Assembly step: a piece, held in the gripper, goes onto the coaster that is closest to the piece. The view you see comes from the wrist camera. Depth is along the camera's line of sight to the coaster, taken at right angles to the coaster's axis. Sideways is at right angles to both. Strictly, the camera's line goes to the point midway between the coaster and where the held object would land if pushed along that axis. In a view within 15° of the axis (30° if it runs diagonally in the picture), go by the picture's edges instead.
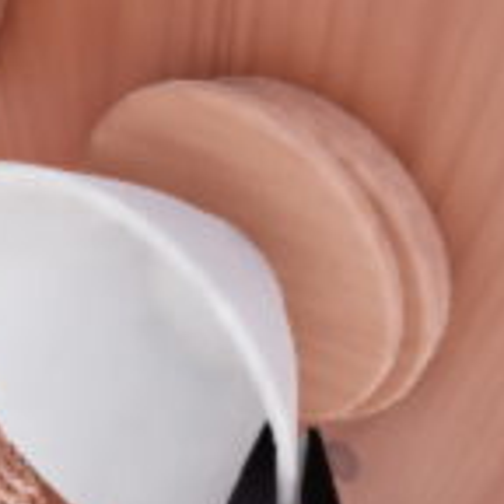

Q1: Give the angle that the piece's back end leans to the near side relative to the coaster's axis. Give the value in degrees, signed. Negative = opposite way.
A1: 4
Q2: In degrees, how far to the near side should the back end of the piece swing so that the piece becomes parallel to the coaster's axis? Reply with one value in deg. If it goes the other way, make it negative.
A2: -4
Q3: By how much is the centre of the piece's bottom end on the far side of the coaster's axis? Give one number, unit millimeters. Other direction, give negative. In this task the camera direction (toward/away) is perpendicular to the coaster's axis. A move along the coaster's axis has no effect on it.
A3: 1.7
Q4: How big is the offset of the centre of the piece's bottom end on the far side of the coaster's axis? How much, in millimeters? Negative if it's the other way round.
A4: 1.7
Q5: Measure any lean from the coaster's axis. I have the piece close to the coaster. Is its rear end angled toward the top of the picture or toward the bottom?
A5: Top
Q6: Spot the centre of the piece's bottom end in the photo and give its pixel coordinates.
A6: [209, 289]
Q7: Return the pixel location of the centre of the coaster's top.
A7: [217, 274]
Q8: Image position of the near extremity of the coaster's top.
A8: [329, 176]
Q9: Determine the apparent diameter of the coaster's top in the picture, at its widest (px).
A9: 385
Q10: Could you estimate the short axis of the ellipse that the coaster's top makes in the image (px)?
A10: 245
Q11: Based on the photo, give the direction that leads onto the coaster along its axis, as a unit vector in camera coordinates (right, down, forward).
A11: [0.53, -0.50, 0.69]
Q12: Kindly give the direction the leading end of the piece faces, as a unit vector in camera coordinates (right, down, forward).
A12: [0.51, -0.44, 0.74]
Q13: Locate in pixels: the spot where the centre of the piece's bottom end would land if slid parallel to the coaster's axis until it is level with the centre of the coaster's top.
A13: [218, 282]
